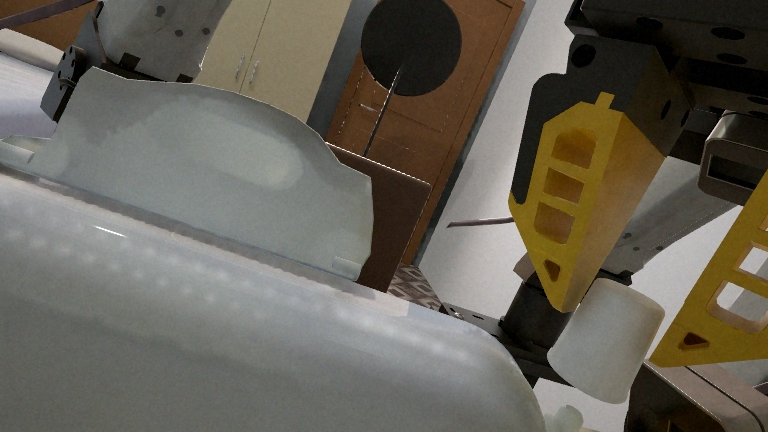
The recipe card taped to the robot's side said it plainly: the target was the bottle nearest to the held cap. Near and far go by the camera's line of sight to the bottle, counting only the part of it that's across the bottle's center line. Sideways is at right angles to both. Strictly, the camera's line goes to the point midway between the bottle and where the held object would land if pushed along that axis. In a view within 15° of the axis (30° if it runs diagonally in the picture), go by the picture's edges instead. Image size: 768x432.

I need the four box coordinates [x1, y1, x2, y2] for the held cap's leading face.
[546, 351, 625, 405]
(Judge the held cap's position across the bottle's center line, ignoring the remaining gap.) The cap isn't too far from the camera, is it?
Yes, it is.
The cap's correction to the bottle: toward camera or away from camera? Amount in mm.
Toward camera, 8.8 mm.
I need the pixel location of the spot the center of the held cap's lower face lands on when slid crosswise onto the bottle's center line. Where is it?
(586, 387)
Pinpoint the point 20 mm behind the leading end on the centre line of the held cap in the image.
(614, 322)
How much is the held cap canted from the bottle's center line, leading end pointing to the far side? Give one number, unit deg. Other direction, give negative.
4
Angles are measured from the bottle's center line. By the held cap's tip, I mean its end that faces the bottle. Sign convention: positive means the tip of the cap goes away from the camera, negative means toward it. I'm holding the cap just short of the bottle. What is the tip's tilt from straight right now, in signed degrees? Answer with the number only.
4
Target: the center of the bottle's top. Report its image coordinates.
(574, 410)
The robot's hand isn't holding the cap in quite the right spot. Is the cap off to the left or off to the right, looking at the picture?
It's off to the left.
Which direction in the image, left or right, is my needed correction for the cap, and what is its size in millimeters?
Right, 1.9 mm
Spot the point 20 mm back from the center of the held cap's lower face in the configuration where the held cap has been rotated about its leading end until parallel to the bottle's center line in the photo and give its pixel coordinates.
(614, 321)
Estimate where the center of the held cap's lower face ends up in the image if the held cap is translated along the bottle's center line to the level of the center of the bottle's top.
(572, 398)
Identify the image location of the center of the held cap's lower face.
(584, 376)
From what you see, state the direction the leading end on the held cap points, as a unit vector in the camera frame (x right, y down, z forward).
[-0.35, 0.91, 0.23]
